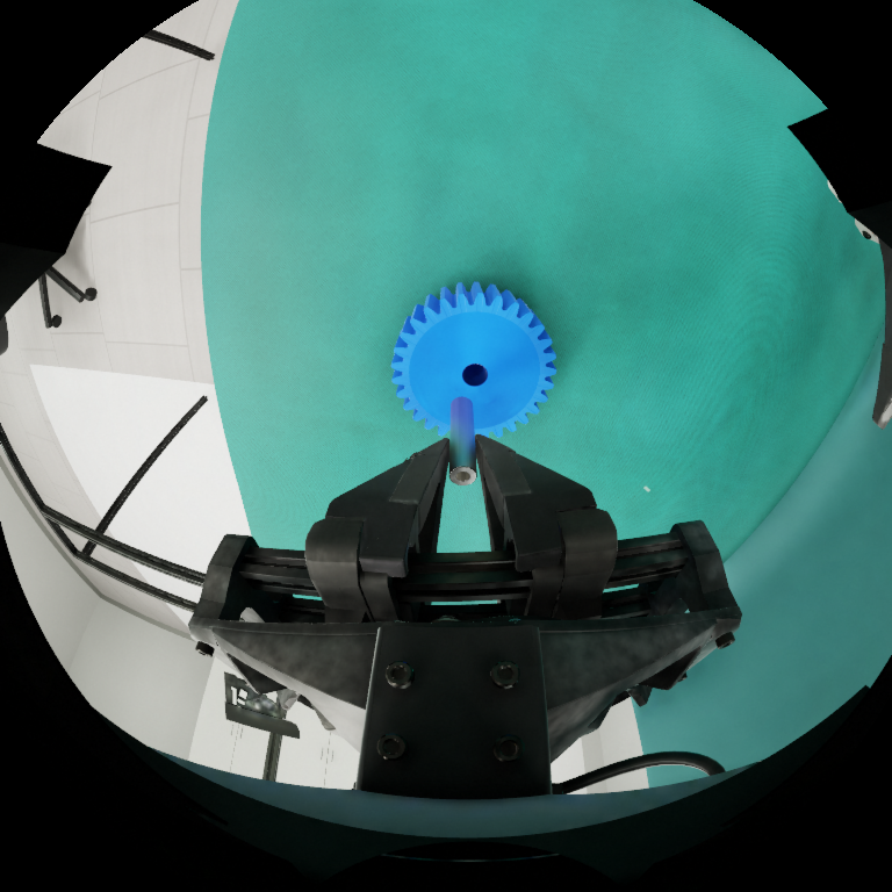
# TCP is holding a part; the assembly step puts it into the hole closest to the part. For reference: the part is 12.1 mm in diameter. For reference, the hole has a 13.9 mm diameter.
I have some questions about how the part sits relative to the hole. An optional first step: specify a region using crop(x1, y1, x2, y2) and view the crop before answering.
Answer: crop(400, 350, 530, 480)
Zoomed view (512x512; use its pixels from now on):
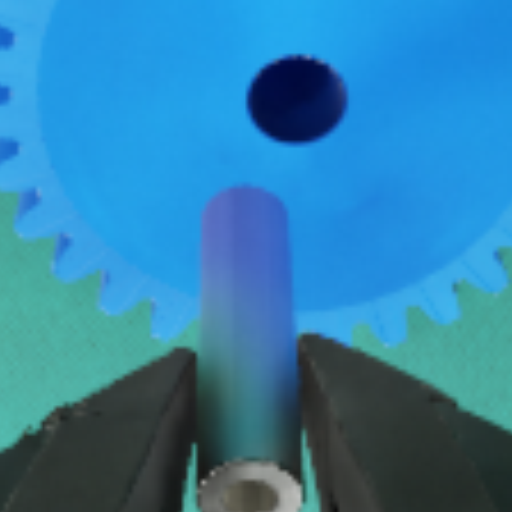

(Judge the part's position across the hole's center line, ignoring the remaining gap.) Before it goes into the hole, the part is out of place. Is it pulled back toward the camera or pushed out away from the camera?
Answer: Pushed out

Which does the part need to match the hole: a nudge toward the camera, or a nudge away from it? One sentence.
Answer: It needs a nudge toward the camera.

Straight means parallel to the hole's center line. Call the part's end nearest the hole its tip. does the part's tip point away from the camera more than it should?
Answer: no

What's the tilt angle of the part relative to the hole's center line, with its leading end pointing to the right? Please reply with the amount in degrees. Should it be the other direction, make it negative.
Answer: +1.3
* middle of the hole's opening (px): (297, 100)
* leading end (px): (244, 220)
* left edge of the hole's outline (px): (249, 105)
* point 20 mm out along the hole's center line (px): (306, 166)
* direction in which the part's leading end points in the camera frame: [0.02, -0.66, 0.75]
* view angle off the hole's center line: 26.8°
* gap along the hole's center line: 20 mm
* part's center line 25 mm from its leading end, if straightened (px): (250, 325)
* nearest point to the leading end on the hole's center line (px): (306, 166)
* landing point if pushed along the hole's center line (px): (241, 151)
